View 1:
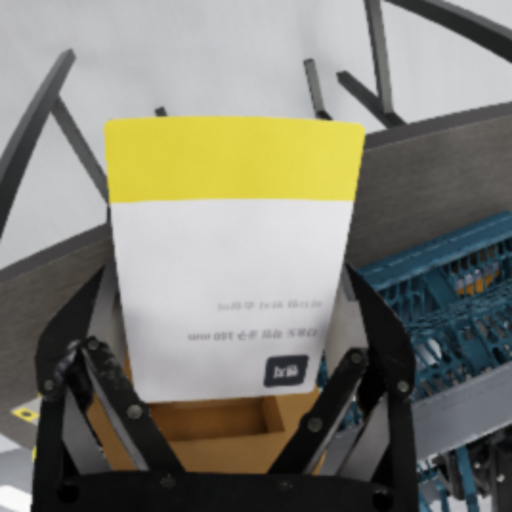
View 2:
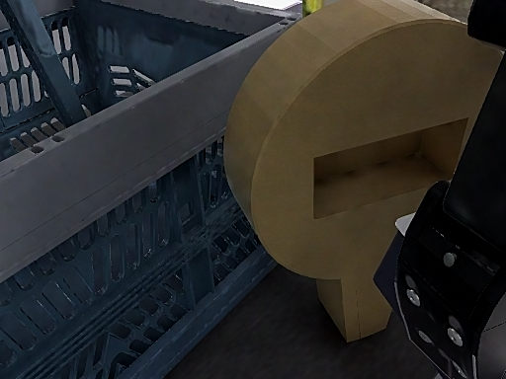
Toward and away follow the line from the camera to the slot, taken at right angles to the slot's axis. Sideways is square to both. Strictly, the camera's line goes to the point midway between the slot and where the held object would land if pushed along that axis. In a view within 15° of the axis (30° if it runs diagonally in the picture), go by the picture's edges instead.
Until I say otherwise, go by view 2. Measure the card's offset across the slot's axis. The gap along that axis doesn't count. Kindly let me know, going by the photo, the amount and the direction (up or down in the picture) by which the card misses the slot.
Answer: Up, 3.4 mm
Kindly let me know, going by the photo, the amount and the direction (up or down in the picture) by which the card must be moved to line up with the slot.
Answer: Down, 3.4 mm
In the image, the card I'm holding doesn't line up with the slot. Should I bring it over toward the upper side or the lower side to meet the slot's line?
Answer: lower
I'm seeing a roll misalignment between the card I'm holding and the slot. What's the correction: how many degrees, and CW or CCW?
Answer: 4.5° CCW
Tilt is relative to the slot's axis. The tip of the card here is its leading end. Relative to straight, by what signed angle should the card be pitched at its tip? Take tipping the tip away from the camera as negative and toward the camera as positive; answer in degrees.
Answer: -12.2°
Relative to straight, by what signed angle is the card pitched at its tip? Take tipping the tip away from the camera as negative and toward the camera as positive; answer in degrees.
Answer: +12.2°
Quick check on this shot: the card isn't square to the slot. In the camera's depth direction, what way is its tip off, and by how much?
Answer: Toward the camera, 12.2°
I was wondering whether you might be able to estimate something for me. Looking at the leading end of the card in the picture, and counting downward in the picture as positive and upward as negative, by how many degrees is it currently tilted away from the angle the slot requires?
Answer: -4.9°
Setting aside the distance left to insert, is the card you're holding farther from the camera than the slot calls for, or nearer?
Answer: Nearer
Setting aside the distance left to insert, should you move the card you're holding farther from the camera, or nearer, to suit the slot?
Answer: Farther
